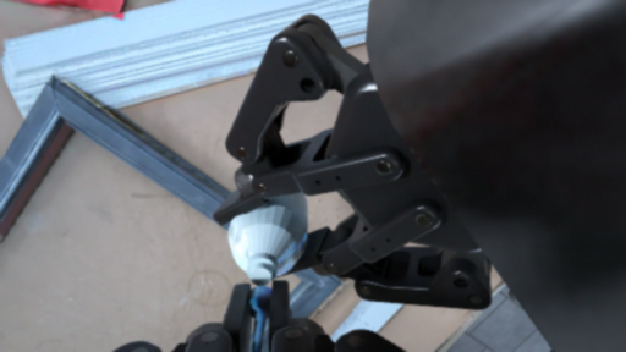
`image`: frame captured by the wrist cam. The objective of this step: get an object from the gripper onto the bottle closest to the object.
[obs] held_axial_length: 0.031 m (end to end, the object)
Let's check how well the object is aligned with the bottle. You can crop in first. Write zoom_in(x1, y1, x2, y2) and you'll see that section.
zoom_in(200, 222, 330, 352)
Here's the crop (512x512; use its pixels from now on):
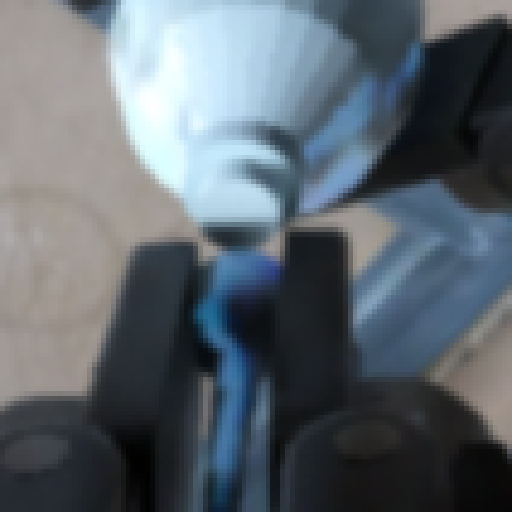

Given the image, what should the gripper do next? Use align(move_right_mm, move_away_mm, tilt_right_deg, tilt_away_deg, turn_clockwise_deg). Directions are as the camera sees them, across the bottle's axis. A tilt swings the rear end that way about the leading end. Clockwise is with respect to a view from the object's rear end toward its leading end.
align(-1.6, -9.0, 0, 4, 0)

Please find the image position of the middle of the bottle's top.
[238, 215]

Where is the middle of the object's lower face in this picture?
[242, 304]

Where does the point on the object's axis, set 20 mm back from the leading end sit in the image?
[226, 429]

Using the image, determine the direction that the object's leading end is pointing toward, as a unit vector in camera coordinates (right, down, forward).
[-0.05, -0.27, 0.96]

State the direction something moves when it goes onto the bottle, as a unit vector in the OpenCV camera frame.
[-0.05, -0.34, 0.94]

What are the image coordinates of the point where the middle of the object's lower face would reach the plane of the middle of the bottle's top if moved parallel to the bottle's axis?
[244, 288]

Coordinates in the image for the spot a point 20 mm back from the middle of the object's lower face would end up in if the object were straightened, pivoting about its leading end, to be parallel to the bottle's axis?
[225, 443]
